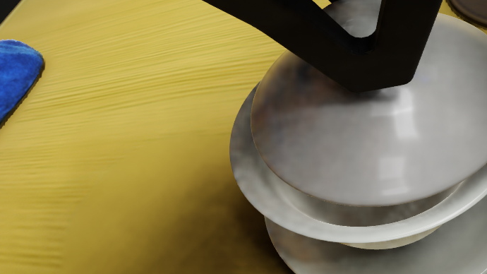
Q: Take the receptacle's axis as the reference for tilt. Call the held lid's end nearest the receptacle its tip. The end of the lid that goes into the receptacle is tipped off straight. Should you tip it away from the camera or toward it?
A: toward
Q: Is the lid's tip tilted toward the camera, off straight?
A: No.
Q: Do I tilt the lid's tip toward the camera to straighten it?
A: Yes.
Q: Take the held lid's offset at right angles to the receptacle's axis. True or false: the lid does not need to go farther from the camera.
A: False
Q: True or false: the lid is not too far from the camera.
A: True
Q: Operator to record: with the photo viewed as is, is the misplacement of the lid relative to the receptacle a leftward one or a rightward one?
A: Rightward
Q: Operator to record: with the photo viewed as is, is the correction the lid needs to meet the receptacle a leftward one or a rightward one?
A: Leftward
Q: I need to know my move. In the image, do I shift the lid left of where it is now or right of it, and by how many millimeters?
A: Left of it, 5.3 mm
